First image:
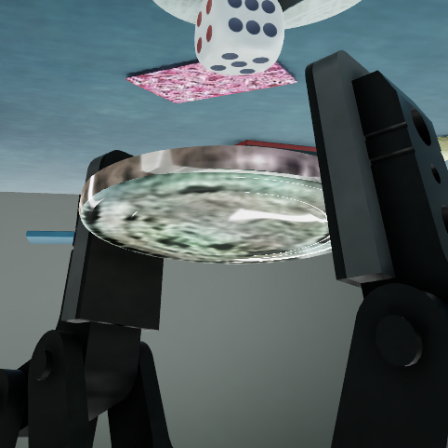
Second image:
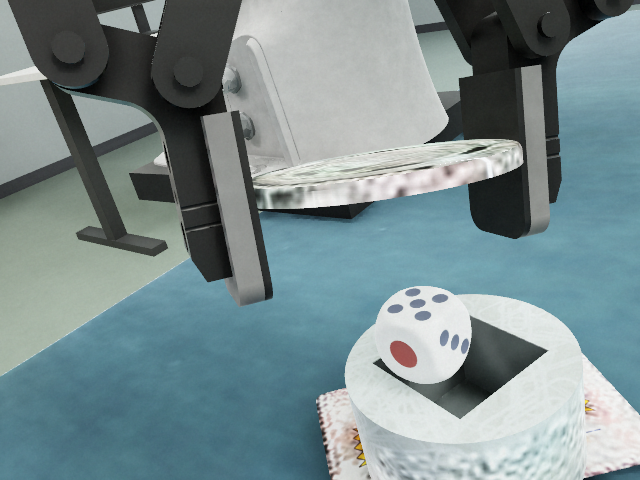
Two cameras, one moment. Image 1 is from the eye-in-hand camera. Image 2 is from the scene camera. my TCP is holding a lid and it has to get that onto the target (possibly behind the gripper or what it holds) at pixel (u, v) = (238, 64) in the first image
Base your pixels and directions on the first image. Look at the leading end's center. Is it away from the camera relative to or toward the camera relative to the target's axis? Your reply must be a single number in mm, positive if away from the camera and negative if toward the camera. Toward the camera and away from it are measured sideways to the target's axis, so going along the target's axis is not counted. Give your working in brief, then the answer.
The first image: leading end at x=227, y=208, target at x=238, y=64
The second image: leading end at x=378, y=178, target at x=417, y=303
Let g be the gap along the axis, d the offset away from the first image's camera, and s the offset to the right in the first image
s ≈ -3.5 mm
In the first image it looks 29.8 mm out along the axis: 0.93 g + 0.36 d + 0.01 s = 29.8
In the second image it looks 27.8 mm out along the axis: 0.84 g - 0.52 d - 0.14 s = 27.8
Solving: g = 32.2 mm, d = -0.4 mm
=> -0.4
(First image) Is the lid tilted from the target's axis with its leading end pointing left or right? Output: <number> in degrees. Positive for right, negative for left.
1
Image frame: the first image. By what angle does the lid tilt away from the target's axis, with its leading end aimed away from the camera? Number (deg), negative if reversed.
14
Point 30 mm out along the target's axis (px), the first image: x=243, y=198
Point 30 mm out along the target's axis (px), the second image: x=395, y=186
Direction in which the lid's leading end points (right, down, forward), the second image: [0.16, 0.97, 0.21]
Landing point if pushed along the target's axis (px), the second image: x=403, y=302
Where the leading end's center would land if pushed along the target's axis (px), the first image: x=223, y=64
